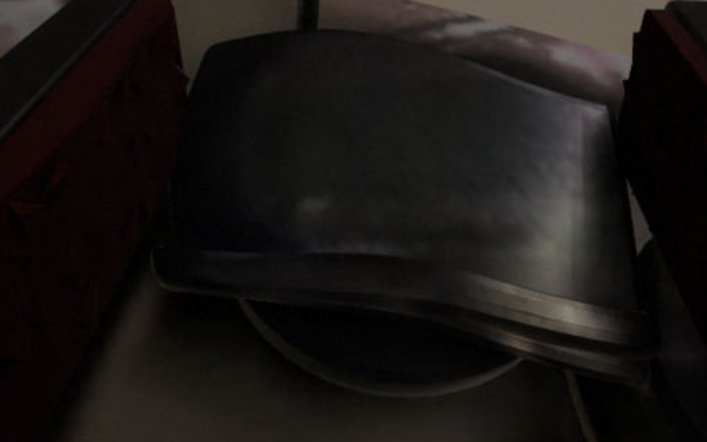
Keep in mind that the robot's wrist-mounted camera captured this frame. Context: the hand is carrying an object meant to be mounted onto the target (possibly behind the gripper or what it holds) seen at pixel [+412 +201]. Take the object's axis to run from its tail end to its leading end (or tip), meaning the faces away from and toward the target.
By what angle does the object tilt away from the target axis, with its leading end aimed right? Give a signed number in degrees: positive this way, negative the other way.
5.0
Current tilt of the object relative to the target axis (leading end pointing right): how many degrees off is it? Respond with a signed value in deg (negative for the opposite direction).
5.0
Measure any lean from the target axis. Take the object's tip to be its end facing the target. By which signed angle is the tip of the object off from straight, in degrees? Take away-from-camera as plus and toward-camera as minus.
+9.3°
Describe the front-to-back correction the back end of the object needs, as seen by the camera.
Leaning away from the camera
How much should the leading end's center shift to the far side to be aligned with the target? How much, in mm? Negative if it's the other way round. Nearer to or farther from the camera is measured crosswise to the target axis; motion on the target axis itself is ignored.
0.4
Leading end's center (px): (412, 180)
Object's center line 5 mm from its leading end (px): (413, 160)
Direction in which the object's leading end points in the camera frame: [-0.03, 0.43, 0.90]
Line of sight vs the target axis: 30.5 deg
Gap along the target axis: 4.8 mm
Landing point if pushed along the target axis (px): (405, 202)
